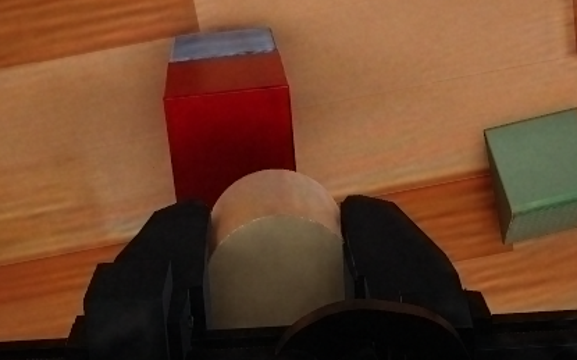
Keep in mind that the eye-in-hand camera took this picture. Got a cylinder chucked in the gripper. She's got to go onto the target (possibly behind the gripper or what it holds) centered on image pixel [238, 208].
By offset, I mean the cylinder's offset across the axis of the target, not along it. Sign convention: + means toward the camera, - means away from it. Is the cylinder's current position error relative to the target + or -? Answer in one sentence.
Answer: The error is +.
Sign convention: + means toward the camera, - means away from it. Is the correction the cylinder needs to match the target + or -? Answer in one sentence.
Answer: The correction is -.
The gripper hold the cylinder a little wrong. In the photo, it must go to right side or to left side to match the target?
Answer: Left side
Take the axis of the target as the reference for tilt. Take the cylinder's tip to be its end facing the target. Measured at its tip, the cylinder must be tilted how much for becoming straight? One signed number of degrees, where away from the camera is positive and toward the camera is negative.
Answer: -5°
